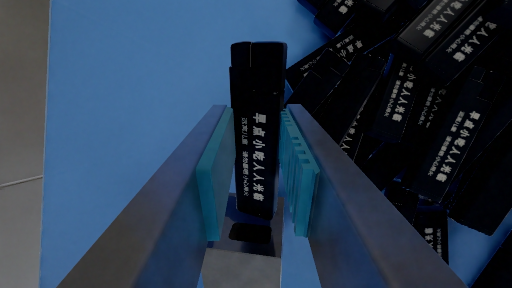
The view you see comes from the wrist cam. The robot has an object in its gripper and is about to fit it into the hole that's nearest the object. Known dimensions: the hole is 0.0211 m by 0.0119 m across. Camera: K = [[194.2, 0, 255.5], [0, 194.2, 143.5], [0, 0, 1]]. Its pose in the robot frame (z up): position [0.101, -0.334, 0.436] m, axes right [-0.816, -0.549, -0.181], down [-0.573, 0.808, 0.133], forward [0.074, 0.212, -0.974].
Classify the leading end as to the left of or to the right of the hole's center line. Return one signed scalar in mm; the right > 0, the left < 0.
3.5

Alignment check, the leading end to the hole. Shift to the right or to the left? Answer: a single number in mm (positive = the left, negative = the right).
3.5

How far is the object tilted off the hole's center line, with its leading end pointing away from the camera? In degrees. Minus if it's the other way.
6

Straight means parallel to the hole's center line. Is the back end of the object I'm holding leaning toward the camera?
Yes.

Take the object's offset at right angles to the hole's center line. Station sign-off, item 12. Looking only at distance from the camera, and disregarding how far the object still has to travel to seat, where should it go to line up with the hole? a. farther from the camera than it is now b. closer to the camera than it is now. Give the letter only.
b

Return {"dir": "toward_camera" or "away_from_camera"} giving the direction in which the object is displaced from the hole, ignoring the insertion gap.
{"dir": "away_from_camera"}

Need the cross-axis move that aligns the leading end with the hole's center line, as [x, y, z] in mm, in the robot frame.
[1.0, 2.4, 6.8]

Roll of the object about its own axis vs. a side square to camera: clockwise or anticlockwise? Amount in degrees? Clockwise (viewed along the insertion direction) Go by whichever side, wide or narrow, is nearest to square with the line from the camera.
22 degrees clockwise

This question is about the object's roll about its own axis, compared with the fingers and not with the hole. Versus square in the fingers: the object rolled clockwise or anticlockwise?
clockwise

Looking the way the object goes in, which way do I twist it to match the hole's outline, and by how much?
Counterclockwise, 13°

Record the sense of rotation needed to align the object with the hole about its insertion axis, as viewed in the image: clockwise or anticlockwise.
anticlockwise

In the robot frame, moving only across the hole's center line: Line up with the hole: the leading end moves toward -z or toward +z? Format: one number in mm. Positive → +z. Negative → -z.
6.8

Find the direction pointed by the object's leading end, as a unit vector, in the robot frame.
[-0.48, 0.82, -0.31]

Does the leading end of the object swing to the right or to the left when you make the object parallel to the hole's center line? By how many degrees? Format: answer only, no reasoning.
1 degree right

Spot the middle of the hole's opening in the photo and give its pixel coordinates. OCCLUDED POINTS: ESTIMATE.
(250, 232)

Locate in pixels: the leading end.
(256, 209)

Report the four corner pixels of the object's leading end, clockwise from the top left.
(244, 197), (278, 207), (271, 222), (234, 210)

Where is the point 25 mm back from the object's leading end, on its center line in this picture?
(256, 169)

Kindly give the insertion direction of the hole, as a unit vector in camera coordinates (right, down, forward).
[0.01, 0.94, 0.35]

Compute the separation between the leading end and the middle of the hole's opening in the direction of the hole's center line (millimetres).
9.3

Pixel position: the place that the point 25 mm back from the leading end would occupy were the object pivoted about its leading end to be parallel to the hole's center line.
(256, 166)

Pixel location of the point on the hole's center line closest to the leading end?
(249, 217)

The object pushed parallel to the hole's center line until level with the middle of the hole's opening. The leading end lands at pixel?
(256, 223)
